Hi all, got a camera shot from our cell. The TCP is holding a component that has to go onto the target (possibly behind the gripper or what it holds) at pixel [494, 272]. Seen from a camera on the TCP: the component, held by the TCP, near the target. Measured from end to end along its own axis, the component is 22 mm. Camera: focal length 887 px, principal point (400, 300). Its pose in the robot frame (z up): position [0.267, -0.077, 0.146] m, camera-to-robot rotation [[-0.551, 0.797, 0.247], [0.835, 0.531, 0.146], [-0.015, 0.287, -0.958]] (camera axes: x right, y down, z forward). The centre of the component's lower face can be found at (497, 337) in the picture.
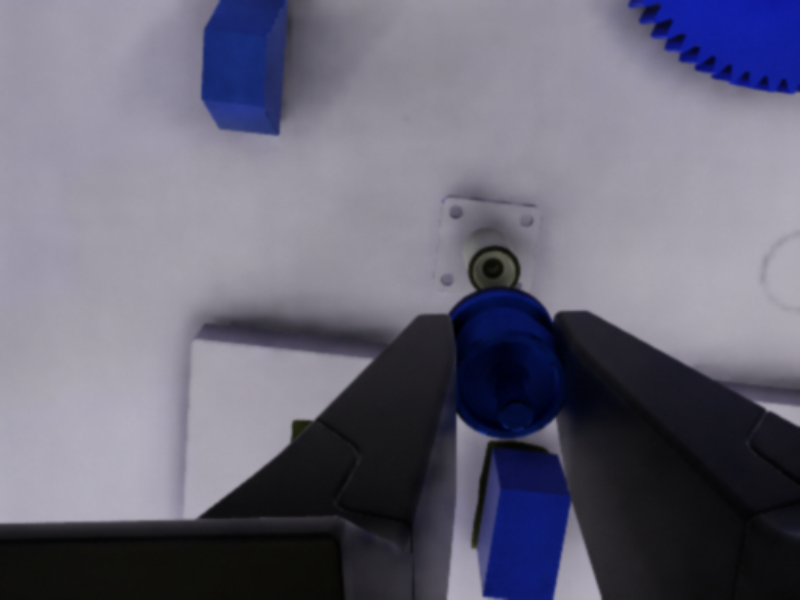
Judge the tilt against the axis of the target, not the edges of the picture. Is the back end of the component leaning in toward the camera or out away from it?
away
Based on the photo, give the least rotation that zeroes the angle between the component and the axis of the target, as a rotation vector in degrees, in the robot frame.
[2, -2, 0]
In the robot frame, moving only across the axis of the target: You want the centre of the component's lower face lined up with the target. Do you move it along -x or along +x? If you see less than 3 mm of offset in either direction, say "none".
none
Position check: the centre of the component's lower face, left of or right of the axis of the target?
Left
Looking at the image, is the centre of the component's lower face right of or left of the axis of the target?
Left
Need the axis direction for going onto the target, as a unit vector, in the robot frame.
[0.00, 0.00, -1.00]
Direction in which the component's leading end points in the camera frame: [0.01, -0.33, 0.94]
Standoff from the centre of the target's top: 30.4 mm
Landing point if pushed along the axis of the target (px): (480, 275)
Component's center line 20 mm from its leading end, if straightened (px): (513, 398)
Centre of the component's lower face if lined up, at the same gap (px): (514, 332)
